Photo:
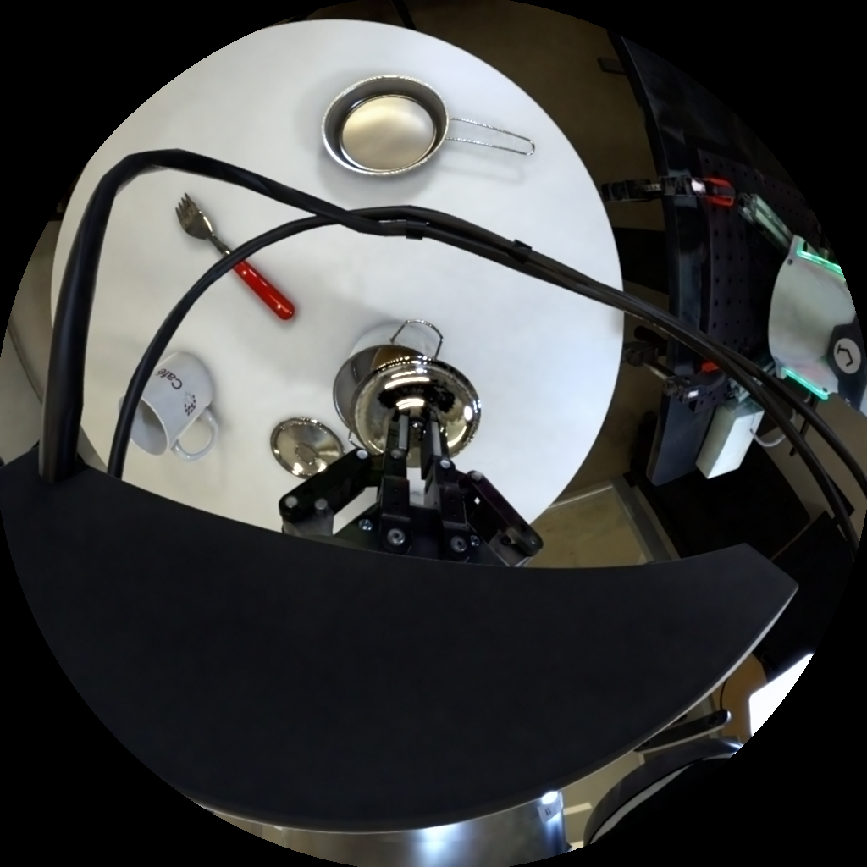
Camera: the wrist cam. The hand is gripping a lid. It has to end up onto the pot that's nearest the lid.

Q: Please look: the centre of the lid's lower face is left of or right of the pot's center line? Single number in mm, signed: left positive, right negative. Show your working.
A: Leading end at (415, 418), pot at (389, 400)
Gap along the axis ≈ 28.7 mm
Pushed straight on, it lands at (415, 398)
Its miss has a component of 25.3 px right
Scale that way ≈ 1.25 px/mm
Offset = 25.3 / 1.25 = 20.2 mm
So: -20.2
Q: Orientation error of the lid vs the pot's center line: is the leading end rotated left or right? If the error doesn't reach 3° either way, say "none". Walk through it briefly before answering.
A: Leading end at (415, 418)
10 mm back along its center line: (415, 426)
If it were straight, that would be at (415, 426)
The difference has a component of 0.1 px right
At about 1.44 px/mm, that's 0.1 / 1.44 = 0.1 mm
Its tail end leans asin(0.1 / 10) = 1° that way, so its leading end points left
So: none
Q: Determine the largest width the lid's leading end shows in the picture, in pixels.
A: 131 px
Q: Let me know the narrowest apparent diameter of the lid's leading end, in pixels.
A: 111 px
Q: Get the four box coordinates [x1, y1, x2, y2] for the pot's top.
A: [332, 344, 448, 445]
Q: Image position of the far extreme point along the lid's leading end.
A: (409, 467)
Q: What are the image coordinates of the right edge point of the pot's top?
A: (448, 405)
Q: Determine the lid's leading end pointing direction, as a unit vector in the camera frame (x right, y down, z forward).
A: [-0.05, -0.58, 0.81]
